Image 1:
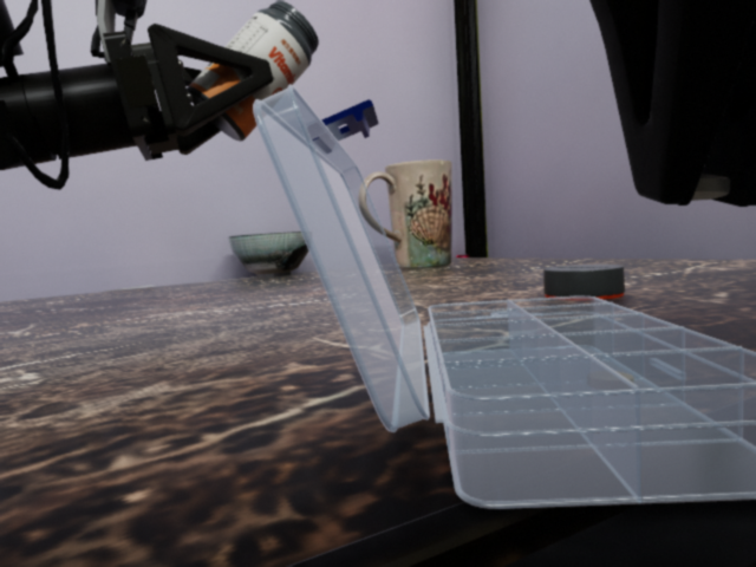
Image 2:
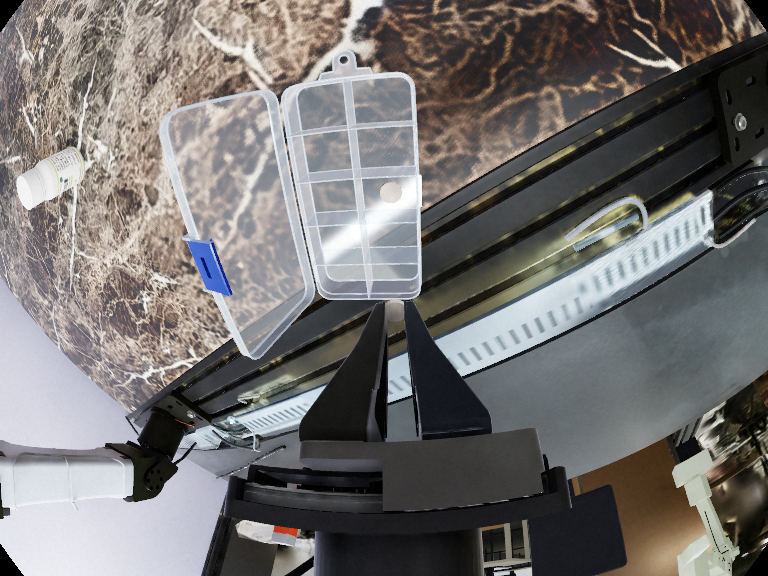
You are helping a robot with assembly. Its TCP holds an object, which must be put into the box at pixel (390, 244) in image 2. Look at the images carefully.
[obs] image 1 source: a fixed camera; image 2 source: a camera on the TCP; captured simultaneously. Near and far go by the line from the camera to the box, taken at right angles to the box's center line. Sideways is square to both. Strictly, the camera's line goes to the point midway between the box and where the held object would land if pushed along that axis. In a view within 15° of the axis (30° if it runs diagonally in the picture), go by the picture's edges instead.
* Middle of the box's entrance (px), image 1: [640, 340]
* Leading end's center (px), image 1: [692, 200]
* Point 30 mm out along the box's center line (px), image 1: [637, 209]
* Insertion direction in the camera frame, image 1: [0.07, 0.99, 0.09]
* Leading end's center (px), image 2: [395, 307]
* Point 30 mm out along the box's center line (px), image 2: [385, 275]
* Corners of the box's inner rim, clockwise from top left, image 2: [360, 224], [417, 222], [418, 262], [365, 263]
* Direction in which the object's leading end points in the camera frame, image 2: [0.00, -0.59, 0.81]
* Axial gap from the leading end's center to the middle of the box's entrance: 30.9 mm
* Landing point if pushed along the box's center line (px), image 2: [398, 272]
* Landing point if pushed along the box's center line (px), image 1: [695, 357]
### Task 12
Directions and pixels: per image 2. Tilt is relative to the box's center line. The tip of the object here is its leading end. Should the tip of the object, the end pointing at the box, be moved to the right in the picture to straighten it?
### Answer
Yes
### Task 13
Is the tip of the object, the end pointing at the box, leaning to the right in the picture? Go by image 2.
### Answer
No
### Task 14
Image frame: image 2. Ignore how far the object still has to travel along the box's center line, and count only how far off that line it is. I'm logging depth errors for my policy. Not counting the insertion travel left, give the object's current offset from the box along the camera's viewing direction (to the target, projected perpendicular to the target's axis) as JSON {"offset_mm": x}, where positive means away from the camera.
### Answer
{"offset_mm": 17.5}
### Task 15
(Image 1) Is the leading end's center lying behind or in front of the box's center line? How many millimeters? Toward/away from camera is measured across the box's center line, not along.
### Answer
15.3 mm in front
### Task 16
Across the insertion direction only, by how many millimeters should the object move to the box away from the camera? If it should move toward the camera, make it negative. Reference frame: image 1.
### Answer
+15.3 mm
